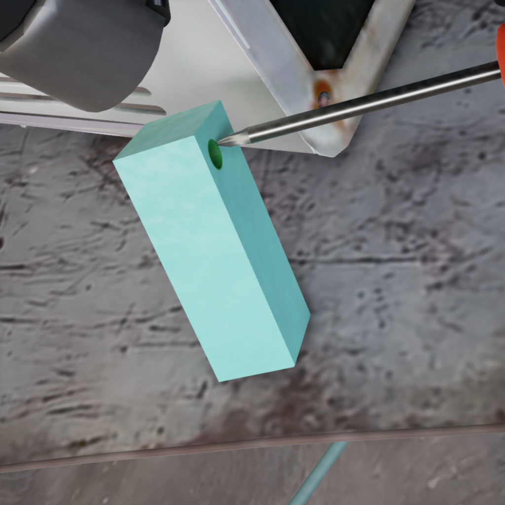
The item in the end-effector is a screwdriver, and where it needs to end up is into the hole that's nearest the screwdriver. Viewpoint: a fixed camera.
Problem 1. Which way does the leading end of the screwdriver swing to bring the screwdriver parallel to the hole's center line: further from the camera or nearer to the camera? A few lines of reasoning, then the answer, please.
If it were straight, the screwdriver would be seen about 69° from end-on
It's seen about 75° from end-on
Its rear end leans 75 - 69 = 6° further from the camera, so its leading end points nearer to the camera
Final answer: further
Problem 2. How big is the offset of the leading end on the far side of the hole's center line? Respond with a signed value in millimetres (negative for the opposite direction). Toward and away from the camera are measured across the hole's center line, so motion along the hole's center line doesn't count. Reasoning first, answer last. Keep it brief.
Leading end at (217, 143), hole at (215, 154)
Gap along the axis ≈ 1.1 mm
Pushed straight in, it lands at (215, 144)
Its miss has a component of 2.8 px further from the camera
Scale that way ≈ 1.07 px/mm
Offset = 2.8 / 1.07 = 2.6 mm
Final answer: 2.6
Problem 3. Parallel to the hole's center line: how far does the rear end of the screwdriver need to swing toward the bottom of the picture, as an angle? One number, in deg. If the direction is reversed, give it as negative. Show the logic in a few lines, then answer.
Leading end at (217, 143)
50 mm back along its center line: (357, 106)
If it were straight, that would be at (353, 101)
The difference has a component of 5.8 px toward the bottom of the picture
At about 3.05 px/mm, that's 5.8 / 3.05 = 1.9 mm
Its rear end leans asin(1.9 / 50) = 2° that way, so its leading end points toward the top of the picture
Final answer: -2
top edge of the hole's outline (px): (210, 140)
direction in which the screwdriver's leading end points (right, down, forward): [-0.94, 0.22, 0.26]
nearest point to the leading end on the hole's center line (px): (218, 153)
